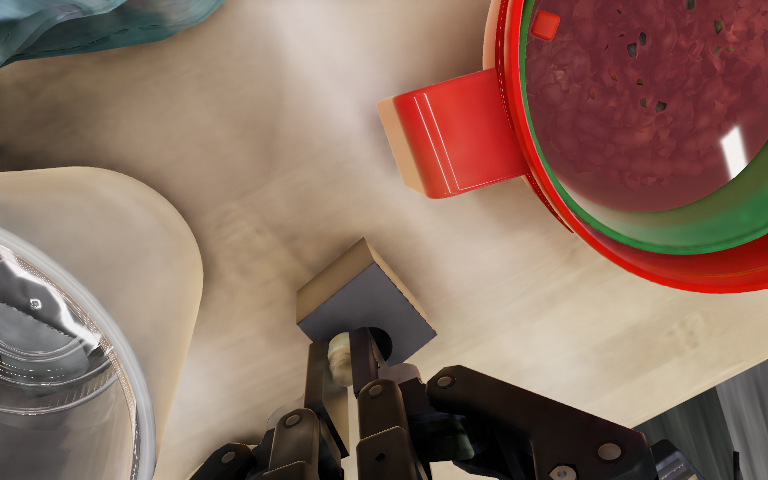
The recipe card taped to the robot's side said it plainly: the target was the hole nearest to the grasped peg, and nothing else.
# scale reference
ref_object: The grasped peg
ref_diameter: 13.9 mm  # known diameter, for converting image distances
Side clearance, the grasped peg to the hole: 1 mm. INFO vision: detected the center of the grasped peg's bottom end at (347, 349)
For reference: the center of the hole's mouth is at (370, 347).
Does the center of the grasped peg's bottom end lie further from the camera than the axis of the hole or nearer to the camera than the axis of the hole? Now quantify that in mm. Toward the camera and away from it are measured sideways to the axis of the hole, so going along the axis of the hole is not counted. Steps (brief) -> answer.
Leading end at (347, 349), hole at (370, 347)
Gap along the axis ≈ 1.6 mm
Pushed straight in, it lands at (347, 347)
Its miss has a component of 6.3 px nearer to the camera
Scale that way ≈ 2.56 px/mm
Offset = 6.3 / 2.56 = 2.5 mm
Answer: 2.5 mm nearer
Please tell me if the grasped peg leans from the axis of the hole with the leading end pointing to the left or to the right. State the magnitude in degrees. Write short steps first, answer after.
Leading end at (347, 349)
20 mm back along its center line: (345, 374)
If it were straight, that would be at (352, 375)
The difference has a component of 6.4 px to the left
At about 3.12 px/mm, that's 6.4 / 3.12 = 2.1 mm
Its tail end leans asin(2.1 / 20) = 6° that way, so its leading end points to the right
Answer: 6° right
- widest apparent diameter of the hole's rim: 45 px
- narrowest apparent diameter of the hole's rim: 40 px
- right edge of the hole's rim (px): (392, 342)
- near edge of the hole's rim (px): (365, 327)
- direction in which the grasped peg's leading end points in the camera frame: [-0.03, -0.22, 0.97]
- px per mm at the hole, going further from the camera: 2.5
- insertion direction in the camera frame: [-0.14, -0.24, 0.96]
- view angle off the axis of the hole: 25°
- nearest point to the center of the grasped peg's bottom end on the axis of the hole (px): (371, 349)
